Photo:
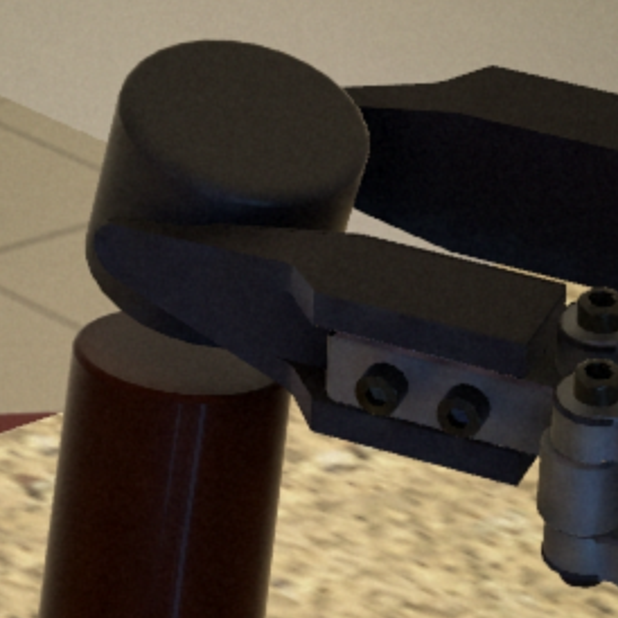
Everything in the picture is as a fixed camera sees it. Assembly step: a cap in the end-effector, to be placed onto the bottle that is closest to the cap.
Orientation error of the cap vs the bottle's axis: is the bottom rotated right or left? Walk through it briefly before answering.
Bottom at (206, 263)
20 mm back along its center line: (239, 140)
If it were straight, that would be at (225, 113)
The difference has a component of 17.4 px right
At about 8.23 px/mm, that's 17.4 / 8.23 = 2.1 mm
Its rear end leans asin(2.1 / 20) = 6° that way, so its bottom points left
Answer: left
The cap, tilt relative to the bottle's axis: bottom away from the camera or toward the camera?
away
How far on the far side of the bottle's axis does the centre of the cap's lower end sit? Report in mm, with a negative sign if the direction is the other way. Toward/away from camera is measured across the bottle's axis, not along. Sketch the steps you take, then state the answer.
Bottom at (206, 263), bottle at (184, 350)
Gap along the axis ≈ 10.4 mm
Pushed straight on, it lands at (197, 339)
Its miss has a component of 12.1 px away from the camera
Scale that way ≈ 3.2 px/mm
Offset = 12.1 / 3.2 = 3.8 mm
Answer: 3.8
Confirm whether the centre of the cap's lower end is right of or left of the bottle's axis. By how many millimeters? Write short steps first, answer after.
Bottom at (206, 263), bottle at (184, 350)
Gap along the axis ≈ 10.4 mm
Pushed straight on, it lands at (197, 339)
Its miss has a component of 12.1 px right
Scale that way ≈ 7.95 px/mm
Offset = 12.1 / 7.95 = 1.5 mm
Answer: right, 1.5 mm
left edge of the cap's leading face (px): (85, 238)
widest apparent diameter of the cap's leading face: 247 px
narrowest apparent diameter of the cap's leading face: 157 px
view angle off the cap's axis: 50°
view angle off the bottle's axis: 66°
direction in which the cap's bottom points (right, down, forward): [-0.20, 0.70, 0.68]
